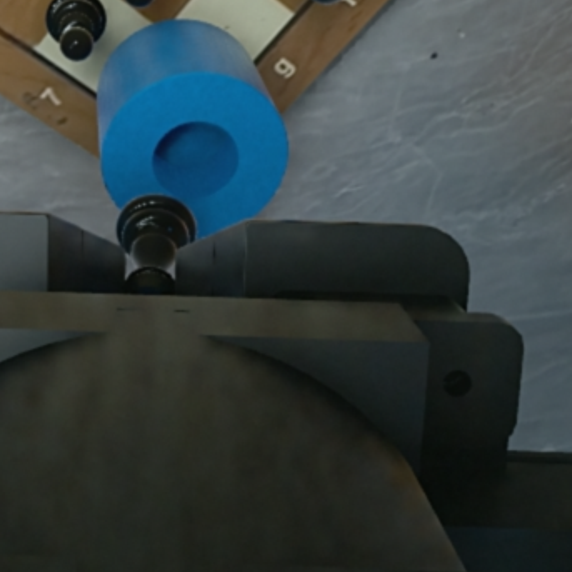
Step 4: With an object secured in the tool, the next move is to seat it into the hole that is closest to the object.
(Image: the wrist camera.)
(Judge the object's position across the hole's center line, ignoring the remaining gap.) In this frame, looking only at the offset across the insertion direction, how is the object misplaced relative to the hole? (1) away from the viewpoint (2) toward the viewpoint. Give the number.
1

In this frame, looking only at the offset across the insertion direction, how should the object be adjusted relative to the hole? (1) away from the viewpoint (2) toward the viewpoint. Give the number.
2

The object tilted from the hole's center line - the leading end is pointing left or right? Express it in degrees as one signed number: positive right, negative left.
9
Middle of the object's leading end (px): (156, 225)
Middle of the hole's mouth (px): (195, 160)
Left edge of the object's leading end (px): (117, 230)
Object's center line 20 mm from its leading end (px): (151, 280)
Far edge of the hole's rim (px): (202, 197)
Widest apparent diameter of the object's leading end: 81 px
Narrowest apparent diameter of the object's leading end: 66 px
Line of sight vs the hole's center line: 30°
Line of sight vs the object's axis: 35°
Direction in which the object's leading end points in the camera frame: [0.07, -0.49, 0.87]
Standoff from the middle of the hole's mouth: 18.4 mm
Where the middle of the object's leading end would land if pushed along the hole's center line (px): (150, 185)
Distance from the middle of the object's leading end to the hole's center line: 12.9 mm
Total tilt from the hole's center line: 9°
